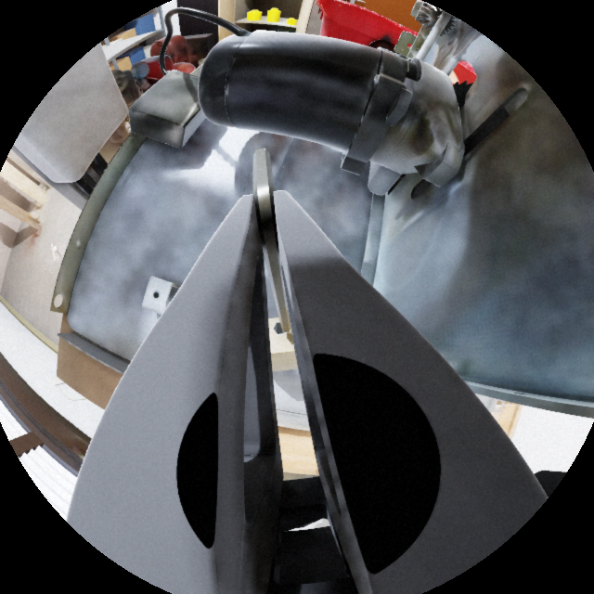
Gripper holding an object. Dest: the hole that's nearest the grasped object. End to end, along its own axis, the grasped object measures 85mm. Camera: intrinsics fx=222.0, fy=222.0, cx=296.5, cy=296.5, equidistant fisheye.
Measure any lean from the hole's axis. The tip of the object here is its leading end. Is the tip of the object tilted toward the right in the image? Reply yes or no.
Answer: yes
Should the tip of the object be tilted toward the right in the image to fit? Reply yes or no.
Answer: no
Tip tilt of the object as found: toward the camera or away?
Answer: As found, the tip is tilted 3° away from the camera.
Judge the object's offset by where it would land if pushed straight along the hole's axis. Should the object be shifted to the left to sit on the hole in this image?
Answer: Yes
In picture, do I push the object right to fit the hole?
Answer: No
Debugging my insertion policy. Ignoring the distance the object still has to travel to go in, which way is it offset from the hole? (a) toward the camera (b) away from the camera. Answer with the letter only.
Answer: a
